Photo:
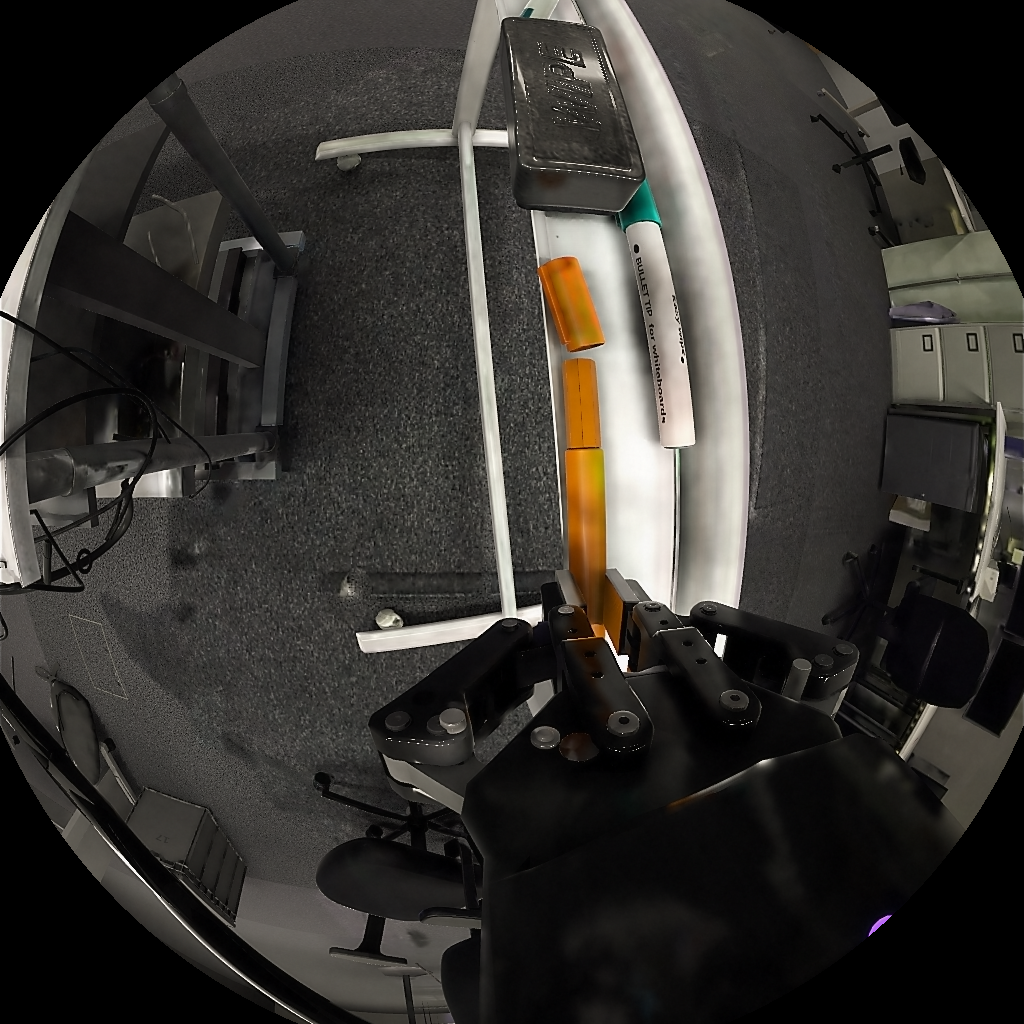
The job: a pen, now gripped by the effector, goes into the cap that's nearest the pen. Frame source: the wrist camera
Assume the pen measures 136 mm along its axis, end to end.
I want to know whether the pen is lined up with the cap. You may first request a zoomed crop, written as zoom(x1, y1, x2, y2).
zoom(510, 330, 650, 470)
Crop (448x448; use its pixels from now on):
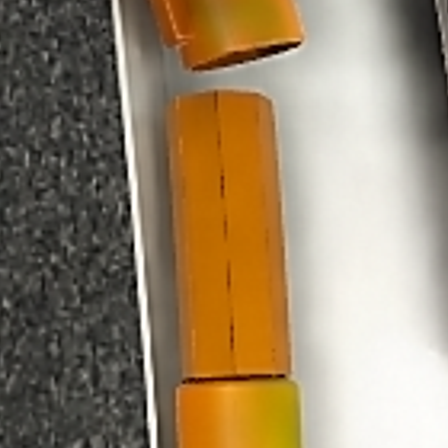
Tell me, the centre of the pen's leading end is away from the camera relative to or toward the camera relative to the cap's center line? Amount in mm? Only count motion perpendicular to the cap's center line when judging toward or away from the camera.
Unclear from this view: probably between 8.0 mm toward and 10.0 mm away. I'd look again from closer, or from another side.
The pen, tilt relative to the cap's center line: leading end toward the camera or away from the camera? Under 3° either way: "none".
Away
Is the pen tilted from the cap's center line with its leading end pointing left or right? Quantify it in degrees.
Right, 10°
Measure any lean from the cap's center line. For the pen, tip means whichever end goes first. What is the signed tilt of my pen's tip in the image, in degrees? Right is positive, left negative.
10°
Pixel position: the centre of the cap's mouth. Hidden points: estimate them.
(245, 56)
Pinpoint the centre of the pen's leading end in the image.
(219, 104)
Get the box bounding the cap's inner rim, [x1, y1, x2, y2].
[189, 42, 301, 71]
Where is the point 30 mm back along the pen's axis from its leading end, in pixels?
(234, 334)
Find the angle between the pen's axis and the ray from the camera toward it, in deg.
75°
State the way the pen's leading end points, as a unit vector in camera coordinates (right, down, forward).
[-0.05, -0.99, -0.12]
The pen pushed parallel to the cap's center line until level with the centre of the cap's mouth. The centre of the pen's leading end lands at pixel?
(208, 66)
